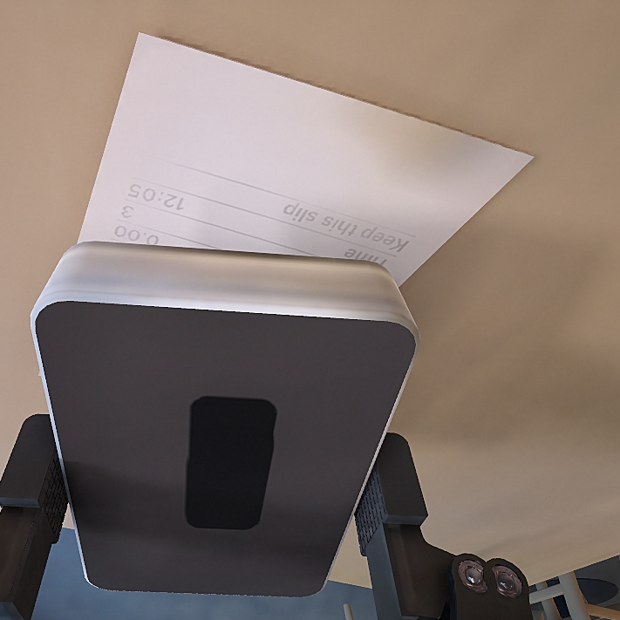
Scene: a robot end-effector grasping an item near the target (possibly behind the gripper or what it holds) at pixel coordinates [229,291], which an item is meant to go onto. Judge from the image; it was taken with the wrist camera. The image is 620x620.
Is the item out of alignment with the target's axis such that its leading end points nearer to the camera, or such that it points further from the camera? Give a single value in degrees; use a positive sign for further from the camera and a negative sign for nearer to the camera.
9

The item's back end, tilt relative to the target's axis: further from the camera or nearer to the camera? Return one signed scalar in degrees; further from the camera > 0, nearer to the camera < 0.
-9

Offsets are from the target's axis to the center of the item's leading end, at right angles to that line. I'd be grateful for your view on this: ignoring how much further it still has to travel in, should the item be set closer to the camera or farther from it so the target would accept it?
closer

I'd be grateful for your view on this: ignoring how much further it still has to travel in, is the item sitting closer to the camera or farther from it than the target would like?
farther

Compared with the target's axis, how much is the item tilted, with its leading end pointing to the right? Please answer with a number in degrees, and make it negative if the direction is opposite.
-2

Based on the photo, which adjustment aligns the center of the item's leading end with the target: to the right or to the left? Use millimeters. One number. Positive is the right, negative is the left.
0.6

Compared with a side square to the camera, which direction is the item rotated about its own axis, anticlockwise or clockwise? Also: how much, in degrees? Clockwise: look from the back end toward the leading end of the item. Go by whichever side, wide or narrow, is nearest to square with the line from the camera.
Clockwise, 2 degrees

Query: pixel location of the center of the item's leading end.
[217, 424]

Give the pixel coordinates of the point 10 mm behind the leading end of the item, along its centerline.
[216, 460]

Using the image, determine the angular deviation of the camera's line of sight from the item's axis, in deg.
48 degrees

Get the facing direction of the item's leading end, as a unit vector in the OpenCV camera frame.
[0.00, -0.61, 0.79]

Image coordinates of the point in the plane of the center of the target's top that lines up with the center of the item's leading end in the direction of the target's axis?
[225, 307]

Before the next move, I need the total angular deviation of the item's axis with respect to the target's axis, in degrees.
9 degrees
